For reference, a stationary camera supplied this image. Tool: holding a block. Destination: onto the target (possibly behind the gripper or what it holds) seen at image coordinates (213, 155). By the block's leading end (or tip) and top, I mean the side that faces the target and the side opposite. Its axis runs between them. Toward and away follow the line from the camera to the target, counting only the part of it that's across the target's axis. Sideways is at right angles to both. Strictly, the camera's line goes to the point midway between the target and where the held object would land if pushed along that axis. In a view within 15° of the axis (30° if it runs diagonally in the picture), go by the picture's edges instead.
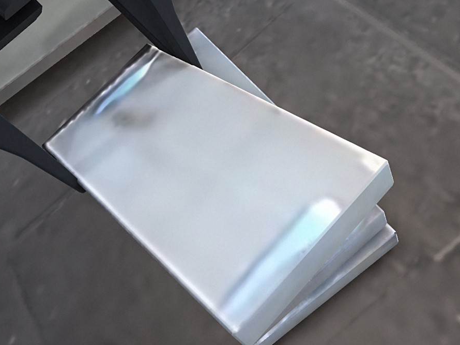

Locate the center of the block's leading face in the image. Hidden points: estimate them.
(194, 169)

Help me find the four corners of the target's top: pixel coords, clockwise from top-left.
(88, 113), (196, 25), (388, 214), (239, 342)

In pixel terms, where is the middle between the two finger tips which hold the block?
(144, 130)

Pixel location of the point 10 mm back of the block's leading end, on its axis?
(184, 156)

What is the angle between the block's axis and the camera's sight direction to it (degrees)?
45

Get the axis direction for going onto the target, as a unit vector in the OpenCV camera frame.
[0.32, 0.45, 0.84]

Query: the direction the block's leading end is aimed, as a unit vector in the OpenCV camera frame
[0.36, 0.59, 0.72]

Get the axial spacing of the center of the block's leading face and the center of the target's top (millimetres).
17.2

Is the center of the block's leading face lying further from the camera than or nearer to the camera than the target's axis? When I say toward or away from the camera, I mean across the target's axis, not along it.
Nearer

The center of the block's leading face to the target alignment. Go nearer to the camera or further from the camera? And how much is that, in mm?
10.4 mm further

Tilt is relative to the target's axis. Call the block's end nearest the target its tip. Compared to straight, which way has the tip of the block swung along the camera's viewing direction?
Toward the camera

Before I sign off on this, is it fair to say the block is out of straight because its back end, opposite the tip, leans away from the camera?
Yes

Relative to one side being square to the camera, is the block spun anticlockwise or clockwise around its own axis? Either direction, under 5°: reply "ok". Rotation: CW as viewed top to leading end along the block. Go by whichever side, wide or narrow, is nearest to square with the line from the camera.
Anticlockwise

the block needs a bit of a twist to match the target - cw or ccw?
cw
